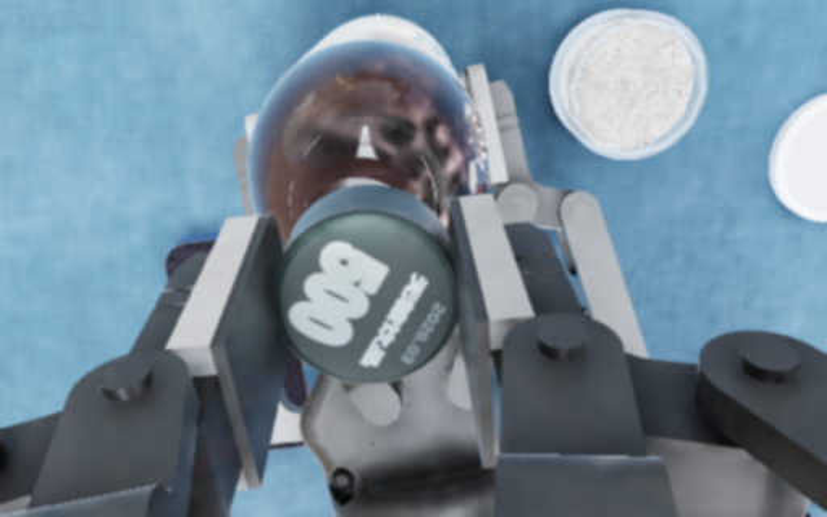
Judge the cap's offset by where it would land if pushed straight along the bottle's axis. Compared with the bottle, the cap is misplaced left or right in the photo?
Right

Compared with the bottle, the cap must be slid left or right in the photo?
Left

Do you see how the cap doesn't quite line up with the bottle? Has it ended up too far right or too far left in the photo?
It's ended up too far right.

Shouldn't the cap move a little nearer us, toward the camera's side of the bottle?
No
